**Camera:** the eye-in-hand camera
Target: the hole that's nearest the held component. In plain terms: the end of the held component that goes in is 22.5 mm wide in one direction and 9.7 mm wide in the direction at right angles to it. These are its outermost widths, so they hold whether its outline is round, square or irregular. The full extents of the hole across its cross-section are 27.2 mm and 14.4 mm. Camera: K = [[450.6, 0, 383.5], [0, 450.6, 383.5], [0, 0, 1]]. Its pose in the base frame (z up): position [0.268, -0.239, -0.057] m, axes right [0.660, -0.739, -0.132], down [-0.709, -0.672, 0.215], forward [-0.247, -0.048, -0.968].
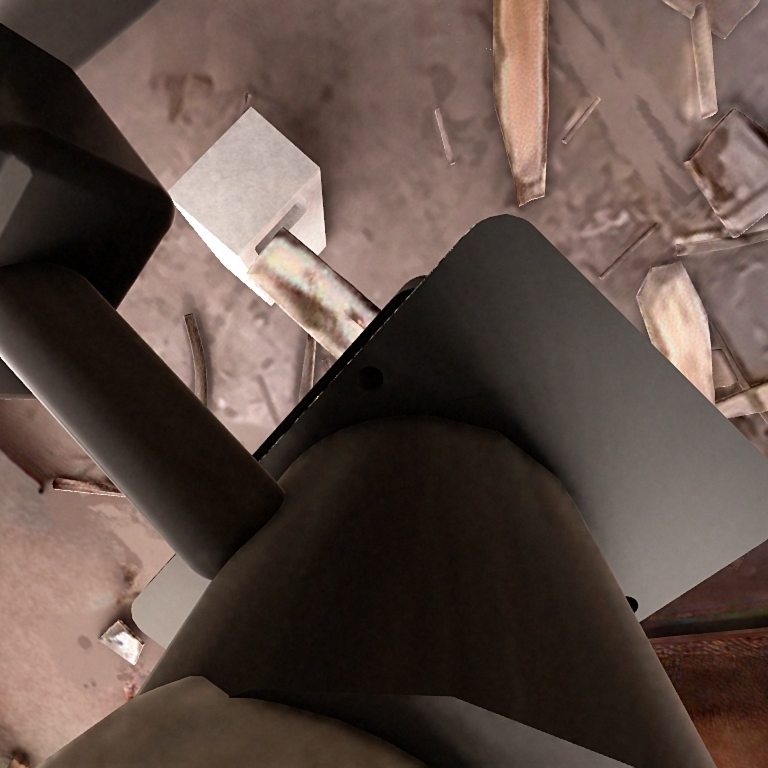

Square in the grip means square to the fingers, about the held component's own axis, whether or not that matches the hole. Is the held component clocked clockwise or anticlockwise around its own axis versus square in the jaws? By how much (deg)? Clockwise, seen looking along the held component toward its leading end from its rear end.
19 degrees clockwise
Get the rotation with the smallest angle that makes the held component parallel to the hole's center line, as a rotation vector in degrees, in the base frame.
[-3, 0, 0]
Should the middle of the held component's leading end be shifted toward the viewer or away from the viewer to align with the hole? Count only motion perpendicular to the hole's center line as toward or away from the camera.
Away
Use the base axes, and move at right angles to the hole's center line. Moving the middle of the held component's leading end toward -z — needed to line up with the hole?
Yes
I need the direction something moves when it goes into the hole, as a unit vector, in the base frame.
[-0.02, 1.00, 0.00]
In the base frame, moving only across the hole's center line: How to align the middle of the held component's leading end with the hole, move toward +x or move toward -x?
+x
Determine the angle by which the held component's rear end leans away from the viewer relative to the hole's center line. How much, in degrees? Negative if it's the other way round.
3
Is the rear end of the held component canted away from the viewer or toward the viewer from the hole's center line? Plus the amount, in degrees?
3 degrees away
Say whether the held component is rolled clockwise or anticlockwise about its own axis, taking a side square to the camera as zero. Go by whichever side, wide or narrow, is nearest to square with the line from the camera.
Clockwise
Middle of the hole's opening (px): (282, 228)
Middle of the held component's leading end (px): (264, 250)
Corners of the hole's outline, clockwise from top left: (304, 193), (307, 210), (261, 260), (254, 247)
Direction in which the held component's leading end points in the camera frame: [-0.76, -0.65, -0.09]
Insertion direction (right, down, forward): [-0.75, -0.66, -0.04]
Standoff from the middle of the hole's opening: 4.0 mm
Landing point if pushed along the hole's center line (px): (255, 243)
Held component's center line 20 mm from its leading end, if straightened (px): (307, 288)
